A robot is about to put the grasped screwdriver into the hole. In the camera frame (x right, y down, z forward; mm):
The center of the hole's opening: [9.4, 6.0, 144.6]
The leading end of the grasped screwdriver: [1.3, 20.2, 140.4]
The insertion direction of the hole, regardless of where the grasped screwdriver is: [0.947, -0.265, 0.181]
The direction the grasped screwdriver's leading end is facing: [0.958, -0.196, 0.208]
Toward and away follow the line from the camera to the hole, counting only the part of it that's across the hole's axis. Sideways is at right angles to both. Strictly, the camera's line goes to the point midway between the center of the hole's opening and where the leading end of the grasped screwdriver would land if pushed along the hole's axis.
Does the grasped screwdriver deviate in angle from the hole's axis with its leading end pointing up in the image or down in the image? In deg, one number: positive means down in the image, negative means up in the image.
+3.8
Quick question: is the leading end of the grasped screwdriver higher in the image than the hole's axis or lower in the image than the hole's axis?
lower
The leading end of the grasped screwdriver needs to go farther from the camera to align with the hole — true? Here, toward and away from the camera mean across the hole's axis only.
yes
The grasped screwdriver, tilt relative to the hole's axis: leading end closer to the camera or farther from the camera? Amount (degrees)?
farther, 2.0°
